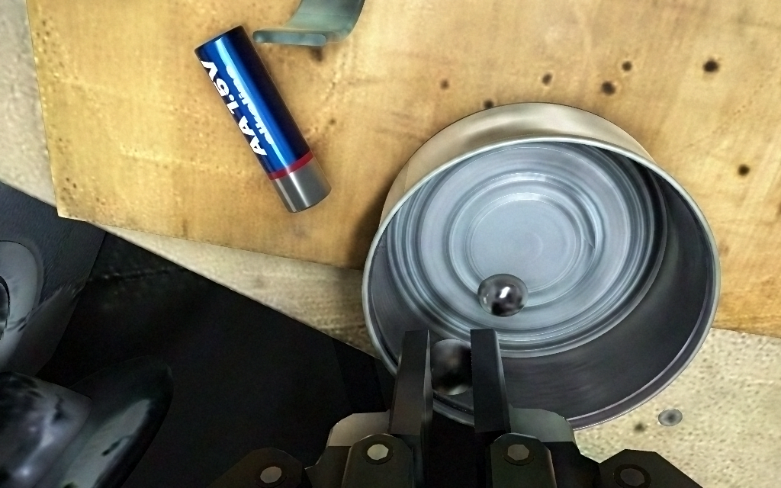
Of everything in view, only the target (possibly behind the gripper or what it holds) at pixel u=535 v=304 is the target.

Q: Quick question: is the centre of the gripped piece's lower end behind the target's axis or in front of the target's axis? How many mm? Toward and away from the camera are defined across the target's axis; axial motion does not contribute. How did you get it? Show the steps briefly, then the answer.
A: Leading end at (450, 365), target at (535, 304)
Gap along the axis ≈ 5.6 mm
Pushed straight in, it lands at (450, 351)
Its miss has a component of 40.8 px away from the viewer
Scale that way ≈ 3.29 px/mm
Offset = 40.8 / 3.29 = 12.4 mm
Answer: 12.4 mm behind
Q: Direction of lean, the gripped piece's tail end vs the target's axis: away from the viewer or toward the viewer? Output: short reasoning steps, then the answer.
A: If it were straight, the gripped piece would be seen about 37° from end-on
It's seen about 26° from end-on
Its tail end leans 37 - 26 = 11° toward the viewer, so its leading end points away from the viewer
Answer: toward
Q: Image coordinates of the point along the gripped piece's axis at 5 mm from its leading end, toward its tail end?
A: (450, 374)
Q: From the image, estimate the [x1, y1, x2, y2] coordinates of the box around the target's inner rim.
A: [366, 141, 712, 432]
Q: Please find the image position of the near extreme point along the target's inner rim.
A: (524, 141)
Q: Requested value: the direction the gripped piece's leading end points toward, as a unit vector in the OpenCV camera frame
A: [0.10, -0.27, 0.96]
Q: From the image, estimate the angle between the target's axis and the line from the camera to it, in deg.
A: 33
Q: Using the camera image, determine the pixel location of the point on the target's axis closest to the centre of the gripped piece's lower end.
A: (537, 316)
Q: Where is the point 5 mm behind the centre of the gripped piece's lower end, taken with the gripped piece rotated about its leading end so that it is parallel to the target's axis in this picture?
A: (450, 377)
